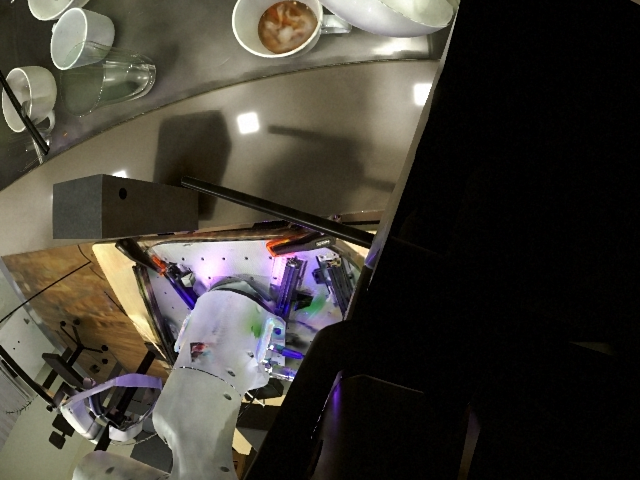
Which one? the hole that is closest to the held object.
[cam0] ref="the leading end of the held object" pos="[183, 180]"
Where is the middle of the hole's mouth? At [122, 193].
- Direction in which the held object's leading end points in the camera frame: [-0.94, -0.32, 0.13]
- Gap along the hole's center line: 32 mm
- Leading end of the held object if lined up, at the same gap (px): [175, 188]
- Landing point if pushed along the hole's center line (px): [131, 186]
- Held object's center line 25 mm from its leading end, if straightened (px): [234, 176]
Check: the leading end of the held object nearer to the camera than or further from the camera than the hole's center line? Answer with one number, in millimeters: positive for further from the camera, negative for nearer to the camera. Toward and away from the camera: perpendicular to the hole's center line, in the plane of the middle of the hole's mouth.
7
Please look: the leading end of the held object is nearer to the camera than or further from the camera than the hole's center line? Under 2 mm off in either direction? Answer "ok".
Further
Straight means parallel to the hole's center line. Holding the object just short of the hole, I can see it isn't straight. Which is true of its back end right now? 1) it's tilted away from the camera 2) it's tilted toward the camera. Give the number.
2
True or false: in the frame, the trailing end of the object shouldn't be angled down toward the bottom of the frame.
True
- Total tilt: 19 degrees
